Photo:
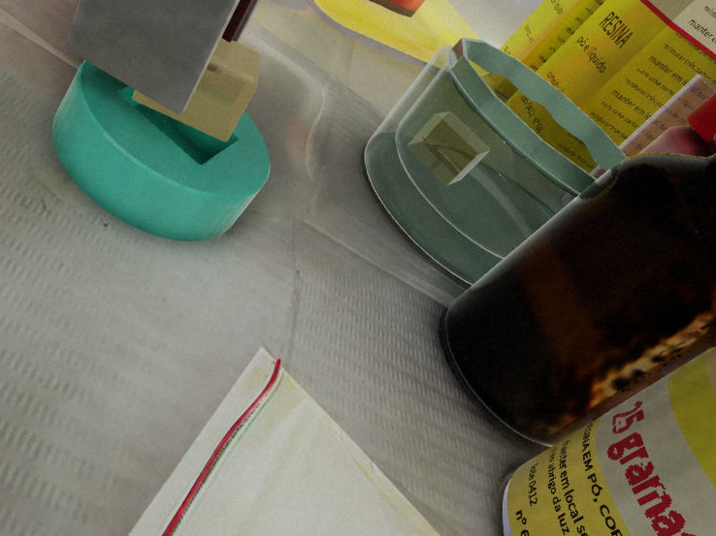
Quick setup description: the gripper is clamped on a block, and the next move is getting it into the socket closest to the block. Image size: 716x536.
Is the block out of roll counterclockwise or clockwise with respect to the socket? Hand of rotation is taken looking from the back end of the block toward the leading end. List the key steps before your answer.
Across its leading end, its midline runs from [138, 82] to [229, 124]
Matched to the socket, that would run from [146, 76] to [224, 132]
So it's rolled about 23° counterclockwise
So: counterclockwise
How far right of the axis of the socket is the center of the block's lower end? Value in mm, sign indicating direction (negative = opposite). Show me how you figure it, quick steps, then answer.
Leading end at [184, 103], socket at [180, 116]
Gap along the axis ≈ 3.6 mm
Pushed straight in, it lands at [176, 116]
Its miss has a component of 3.2 px left
Scale that way ≈ 4.8 px/mm
Offset = 3.2 / 4.8 = 0.7 mm
So: -0.7
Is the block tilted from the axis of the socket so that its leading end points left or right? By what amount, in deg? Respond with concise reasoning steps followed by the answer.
Leading end at [184, 103]
10 mm back along its center line: [204, 63]
If it were straight, that would be at [208, 66]
The difference has a component of 5.0 px left
At about 5.08 px/mm, that's 5.0 / 5.08 = 1.0 mm
Its back end leans asin(1.0 / 10) = 6° that way, so its leading end points right
So: right, 6°
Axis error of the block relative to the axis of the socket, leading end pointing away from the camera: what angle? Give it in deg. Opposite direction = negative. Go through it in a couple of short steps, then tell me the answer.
Leading end at [184, 103]
10 mm back along its center line: [204, 63]
If it were straight, that would be at [208, 66]
The difference has a component of 0.5 px away from the camera
At about 2.14 px/mm, that's 0.5 / 2.14 = 0.2 mm
Its back end leans asin(0.2 / 10) = 1° that way, so its leading end points toward the camera
So: -1
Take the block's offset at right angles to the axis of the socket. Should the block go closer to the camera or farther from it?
Farther
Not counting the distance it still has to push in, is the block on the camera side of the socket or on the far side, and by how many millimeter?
On the camera side, 1.0 mm.
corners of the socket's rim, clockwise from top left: [115, 91], [163, 73], [239, 139], [200, 165]
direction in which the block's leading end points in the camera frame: [-0.44, 0.73, 0.52]
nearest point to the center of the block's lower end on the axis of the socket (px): [188, 103]
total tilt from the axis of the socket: 6°
